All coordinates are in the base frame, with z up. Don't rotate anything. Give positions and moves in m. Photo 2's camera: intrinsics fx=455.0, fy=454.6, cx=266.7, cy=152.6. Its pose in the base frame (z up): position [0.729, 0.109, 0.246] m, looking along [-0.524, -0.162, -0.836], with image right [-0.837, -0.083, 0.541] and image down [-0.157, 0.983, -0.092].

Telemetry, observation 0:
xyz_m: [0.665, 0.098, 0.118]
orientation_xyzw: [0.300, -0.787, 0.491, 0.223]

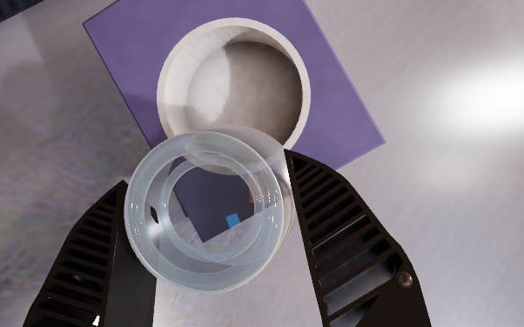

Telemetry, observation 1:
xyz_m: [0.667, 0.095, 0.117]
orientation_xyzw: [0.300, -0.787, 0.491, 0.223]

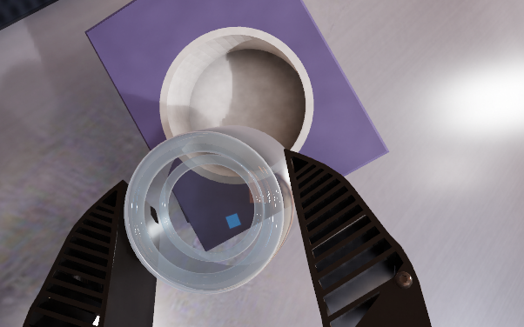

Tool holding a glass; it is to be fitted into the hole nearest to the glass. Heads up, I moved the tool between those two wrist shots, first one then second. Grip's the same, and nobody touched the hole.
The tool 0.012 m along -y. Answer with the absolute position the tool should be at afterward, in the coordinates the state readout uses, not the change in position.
[0.667, 0.083, 0.117]

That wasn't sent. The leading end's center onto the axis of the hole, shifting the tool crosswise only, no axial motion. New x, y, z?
[0.673, 0.064, 0.121]

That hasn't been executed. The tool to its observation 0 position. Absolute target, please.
[0.665, 0.098, 0.118]
